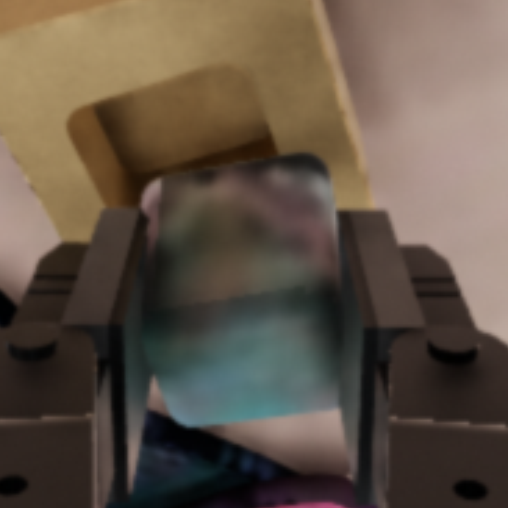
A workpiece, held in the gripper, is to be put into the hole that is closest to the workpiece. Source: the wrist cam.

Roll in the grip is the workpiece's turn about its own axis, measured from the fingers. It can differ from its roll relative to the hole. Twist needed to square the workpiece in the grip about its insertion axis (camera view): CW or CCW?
CW
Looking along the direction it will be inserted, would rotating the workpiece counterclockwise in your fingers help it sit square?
No
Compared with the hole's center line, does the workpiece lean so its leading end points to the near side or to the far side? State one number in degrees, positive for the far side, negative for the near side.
-1
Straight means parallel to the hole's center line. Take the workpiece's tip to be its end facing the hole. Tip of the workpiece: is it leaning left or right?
Right.
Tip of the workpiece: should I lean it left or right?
Left.
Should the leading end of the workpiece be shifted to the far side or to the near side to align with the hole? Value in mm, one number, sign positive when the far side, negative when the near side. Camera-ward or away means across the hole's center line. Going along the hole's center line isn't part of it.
-1
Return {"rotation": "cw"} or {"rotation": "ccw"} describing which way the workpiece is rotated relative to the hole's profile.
{"rotation": "cw"}
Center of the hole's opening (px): (179, 156)
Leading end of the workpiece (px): (247, 220)
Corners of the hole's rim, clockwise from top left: (52, 106), (243, 56), (296, 202), (124, 243)
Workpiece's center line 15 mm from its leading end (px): (246, 304)
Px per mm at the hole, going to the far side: 5.0
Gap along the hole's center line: 13 mm
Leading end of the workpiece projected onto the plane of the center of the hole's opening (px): (242, 157)
